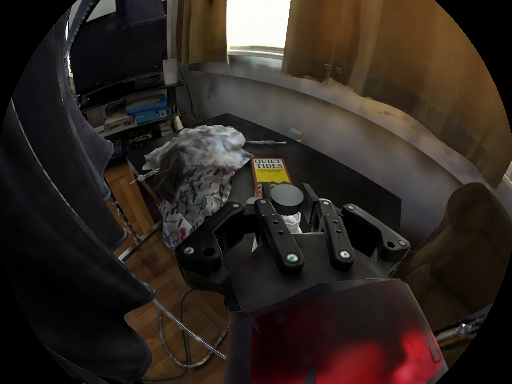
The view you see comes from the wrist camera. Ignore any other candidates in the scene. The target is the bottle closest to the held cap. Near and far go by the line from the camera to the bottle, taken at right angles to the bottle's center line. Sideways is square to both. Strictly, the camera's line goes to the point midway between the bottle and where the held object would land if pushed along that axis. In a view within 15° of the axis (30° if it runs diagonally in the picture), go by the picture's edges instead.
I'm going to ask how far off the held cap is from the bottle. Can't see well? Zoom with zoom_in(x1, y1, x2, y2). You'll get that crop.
zoom_in(240, 140, 340, 240)
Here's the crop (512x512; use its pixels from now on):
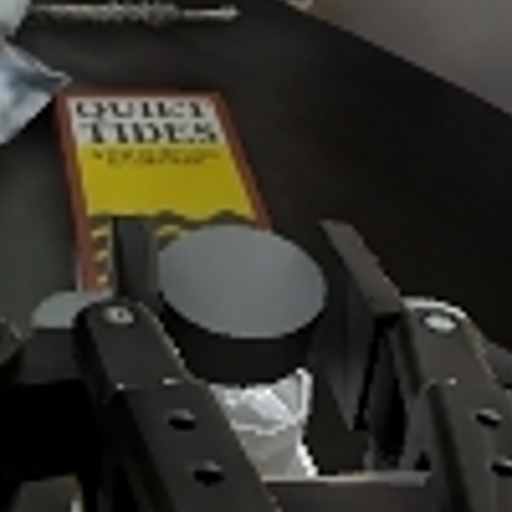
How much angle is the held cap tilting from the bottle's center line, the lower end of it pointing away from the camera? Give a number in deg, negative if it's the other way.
-3
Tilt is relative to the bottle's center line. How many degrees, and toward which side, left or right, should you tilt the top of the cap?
5 degrees, right
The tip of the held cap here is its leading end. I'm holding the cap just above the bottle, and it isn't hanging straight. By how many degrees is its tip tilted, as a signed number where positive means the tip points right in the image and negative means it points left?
5°
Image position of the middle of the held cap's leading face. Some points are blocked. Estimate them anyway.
(232, 328)
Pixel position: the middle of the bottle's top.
(252, 384)
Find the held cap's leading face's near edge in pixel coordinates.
(211, 384)
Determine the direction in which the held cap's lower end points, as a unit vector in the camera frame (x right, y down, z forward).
[-0.03, 0.77, 0.64]
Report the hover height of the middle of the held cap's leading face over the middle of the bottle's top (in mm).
13.9
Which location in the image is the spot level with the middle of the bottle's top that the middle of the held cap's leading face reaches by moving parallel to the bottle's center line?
(216, 376)
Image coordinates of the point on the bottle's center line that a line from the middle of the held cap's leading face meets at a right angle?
(269, 336)
